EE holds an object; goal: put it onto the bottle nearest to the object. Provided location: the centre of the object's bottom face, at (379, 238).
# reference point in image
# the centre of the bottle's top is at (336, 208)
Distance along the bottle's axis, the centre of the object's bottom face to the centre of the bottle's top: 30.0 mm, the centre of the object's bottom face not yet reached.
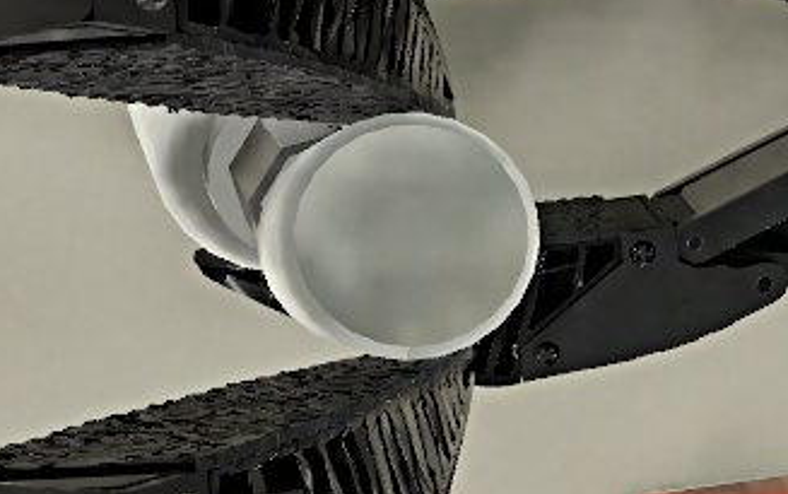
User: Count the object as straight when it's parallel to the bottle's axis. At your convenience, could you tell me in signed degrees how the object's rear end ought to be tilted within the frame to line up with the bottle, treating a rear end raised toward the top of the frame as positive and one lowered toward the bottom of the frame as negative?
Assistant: -14.2°
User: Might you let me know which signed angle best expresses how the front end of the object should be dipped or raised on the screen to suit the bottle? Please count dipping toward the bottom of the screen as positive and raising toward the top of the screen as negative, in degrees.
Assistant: -14.2°
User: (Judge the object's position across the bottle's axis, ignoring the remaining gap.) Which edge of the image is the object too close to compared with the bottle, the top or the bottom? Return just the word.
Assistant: top
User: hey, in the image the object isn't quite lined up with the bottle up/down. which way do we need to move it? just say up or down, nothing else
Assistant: down
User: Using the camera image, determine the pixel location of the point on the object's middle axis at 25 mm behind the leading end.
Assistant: (413, 235)
